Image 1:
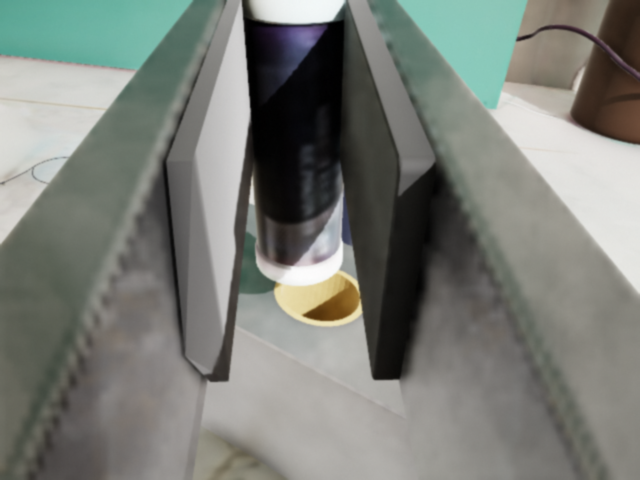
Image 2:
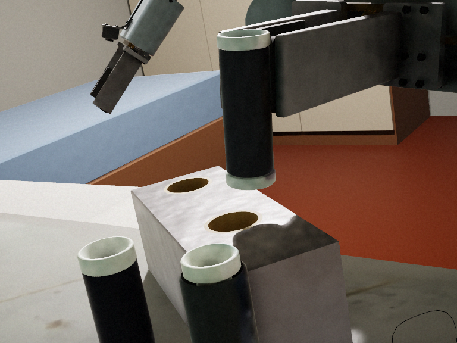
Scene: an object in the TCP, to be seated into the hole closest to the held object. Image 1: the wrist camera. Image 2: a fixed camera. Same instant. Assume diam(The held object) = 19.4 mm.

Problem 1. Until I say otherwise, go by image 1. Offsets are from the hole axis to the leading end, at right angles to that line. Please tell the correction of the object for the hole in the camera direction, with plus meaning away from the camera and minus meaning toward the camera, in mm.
+7.1 mm
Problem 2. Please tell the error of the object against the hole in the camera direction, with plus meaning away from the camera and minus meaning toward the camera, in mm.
-7.1 mm
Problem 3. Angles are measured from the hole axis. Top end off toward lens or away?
toward
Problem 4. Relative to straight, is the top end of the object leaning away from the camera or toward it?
It leans 3 degrees toward the camera.
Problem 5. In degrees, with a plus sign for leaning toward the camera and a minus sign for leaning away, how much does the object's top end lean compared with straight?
+3°
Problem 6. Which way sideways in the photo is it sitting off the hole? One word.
left
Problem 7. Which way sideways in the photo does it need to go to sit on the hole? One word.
right
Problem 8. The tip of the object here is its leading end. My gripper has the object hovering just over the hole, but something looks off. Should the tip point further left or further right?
Further left.
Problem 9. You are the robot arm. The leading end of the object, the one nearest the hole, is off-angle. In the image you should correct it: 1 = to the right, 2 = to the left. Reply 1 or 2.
2
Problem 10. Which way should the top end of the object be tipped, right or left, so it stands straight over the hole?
It should be tipped right.
